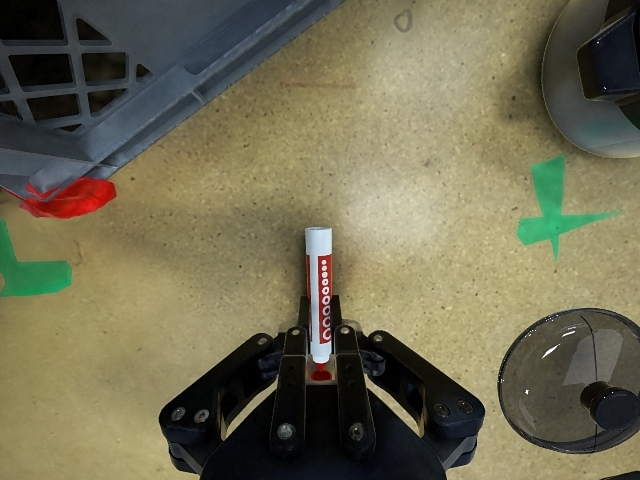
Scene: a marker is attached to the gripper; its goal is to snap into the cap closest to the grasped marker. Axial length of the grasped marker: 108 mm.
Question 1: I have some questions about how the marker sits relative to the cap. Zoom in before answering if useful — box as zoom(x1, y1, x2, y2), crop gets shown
zoom(250, 310, 350, 410)
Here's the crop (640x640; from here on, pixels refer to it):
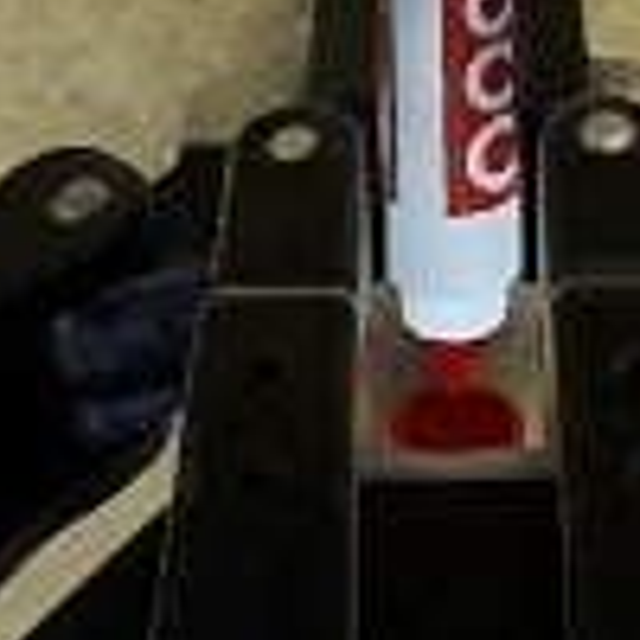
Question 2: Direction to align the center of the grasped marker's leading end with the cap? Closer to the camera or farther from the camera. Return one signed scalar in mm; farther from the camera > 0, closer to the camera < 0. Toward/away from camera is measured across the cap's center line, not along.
+1.6
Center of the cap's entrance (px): (456, 423)
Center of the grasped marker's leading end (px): (455, 385)
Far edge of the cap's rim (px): (455, 387)
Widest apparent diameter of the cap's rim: 111 px
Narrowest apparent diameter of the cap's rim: 74 px
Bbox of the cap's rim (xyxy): [401, 388, 512, 461]
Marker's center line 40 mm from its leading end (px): (448, 67)
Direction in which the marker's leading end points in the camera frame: [0.02, 0.99, 0.16]
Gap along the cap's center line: 6.1 mm
